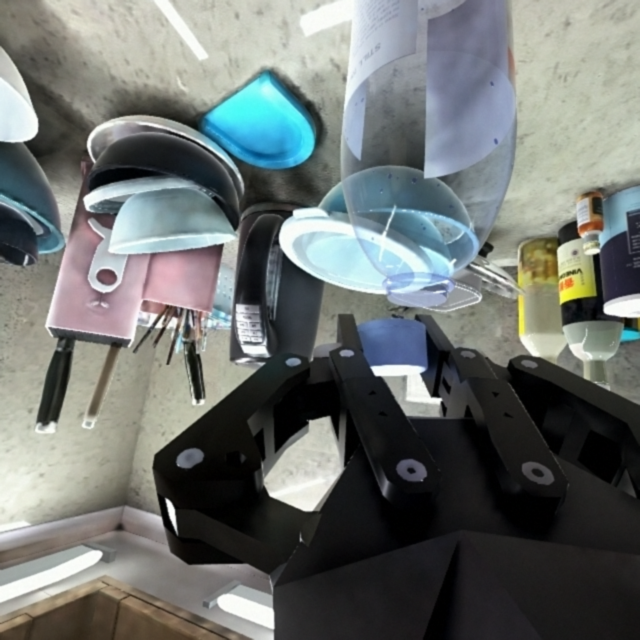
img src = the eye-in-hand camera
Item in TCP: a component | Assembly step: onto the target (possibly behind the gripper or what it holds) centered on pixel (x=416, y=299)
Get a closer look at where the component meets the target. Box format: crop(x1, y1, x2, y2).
crop(300, 240, 470, 410)
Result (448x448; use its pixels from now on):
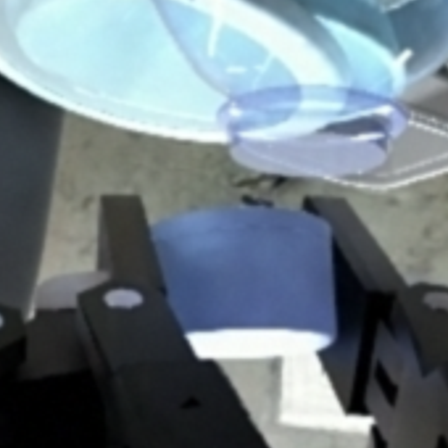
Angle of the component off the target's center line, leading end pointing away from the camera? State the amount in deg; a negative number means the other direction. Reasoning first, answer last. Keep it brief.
If it were straight, the component would be seen about 77° from end-on
It's seen about 75° from end-on
Its tail end leans 77 - 75 = 2° towards the camera, so its leading end points away from the camera
So: 2
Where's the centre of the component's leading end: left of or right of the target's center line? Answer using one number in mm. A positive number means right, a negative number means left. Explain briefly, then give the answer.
Leading end at (235, 233), target at (306, 156)
Gap along the axis ≈ 13.6 mm
Pushed straight on, it lands at (239, 154)
Its miss has a component of 66.9 px left
Scale that way ≈ 6.16 px/mm
Offset = 66.9 / 6.16 = 10.9 mm
So: -10.9
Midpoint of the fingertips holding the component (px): (215, 244)
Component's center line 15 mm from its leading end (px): (240, 323)
